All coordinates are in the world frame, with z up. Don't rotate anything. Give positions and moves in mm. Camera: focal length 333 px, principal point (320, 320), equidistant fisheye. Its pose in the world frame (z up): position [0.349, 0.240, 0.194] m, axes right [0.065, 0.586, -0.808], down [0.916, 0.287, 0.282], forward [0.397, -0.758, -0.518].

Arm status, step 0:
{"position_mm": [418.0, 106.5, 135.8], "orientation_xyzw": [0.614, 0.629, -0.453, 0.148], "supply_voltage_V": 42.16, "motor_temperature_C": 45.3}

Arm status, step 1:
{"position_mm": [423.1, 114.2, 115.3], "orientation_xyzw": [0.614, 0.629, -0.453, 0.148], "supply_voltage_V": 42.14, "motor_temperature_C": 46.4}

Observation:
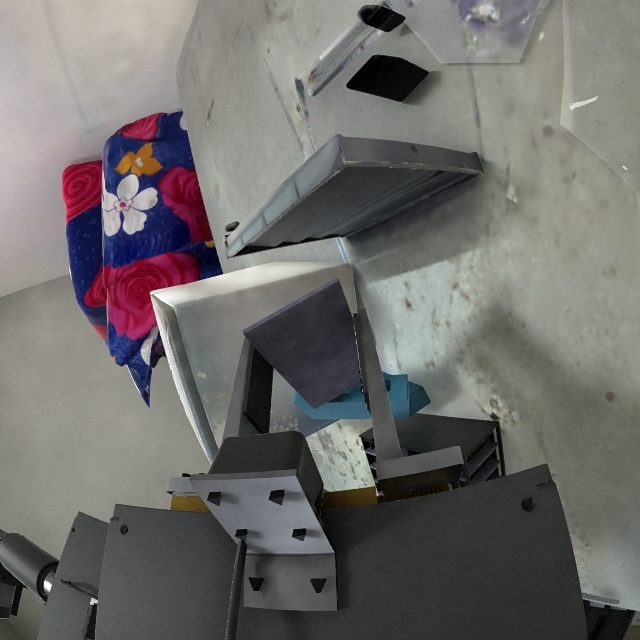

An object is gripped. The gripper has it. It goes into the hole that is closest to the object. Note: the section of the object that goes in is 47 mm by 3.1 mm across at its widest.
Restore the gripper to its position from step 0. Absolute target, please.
[418.0, 106.5, 135.8]

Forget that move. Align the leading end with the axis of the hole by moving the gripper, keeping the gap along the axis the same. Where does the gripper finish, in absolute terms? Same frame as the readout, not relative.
[419.9, 116.8, 108.4]
